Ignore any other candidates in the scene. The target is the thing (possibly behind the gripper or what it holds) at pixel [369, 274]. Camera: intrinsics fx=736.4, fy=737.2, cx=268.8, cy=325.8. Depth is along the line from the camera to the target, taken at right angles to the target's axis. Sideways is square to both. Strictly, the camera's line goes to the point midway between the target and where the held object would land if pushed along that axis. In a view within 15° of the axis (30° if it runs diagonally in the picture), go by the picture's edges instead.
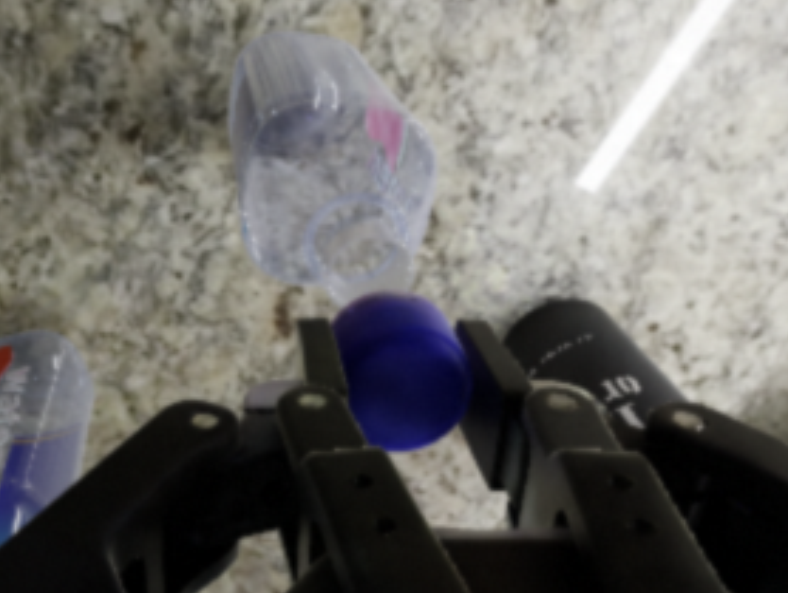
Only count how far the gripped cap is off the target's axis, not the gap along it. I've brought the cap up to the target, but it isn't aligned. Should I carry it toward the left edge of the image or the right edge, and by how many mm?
The right edge, 3.3 mm

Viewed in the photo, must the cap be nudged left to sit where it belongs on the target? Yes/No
No

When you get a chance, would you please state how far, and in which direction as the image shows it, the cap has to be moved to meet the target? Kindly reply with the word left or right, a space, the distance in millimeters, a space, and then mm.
right 3.3 mm

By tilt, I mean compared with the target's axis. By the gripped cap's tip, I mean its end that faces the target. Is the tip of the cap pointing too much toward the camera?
No

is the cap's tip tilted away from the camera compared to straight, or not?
yes

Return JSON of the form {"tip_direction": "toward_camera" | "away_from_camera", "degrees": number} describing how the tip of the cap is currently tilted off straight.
{"tip_direction": "away_from_camera", "degrees": 9}
